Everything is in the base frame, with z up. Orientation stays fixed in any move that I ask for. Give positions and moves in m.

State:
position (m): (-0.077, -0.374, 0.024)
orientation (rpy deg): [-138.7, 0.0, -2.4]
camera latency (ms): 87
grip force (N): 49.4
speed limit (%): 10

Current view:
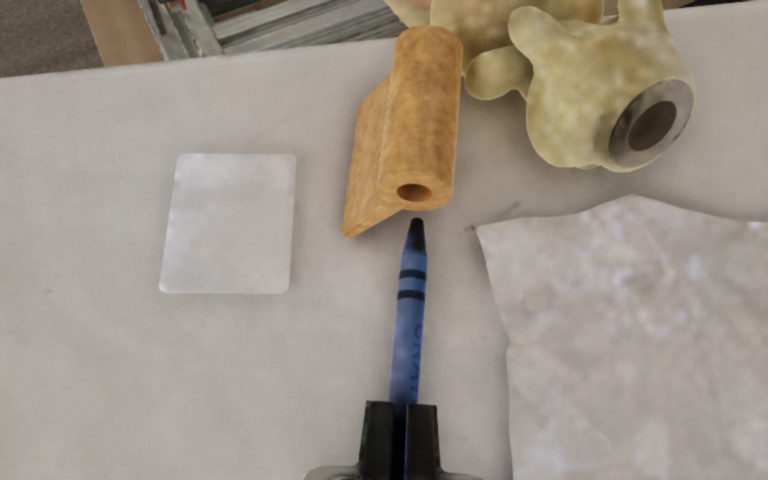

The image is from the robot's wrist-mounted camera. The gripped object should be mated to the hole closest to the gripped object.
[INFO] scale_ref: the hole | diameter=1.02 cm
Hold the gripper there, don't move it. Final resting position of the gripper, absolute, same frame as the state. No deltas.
(-0.077, -0.374, 0.024)
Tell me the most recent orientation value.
[-138.7, 0.0, -2.4]
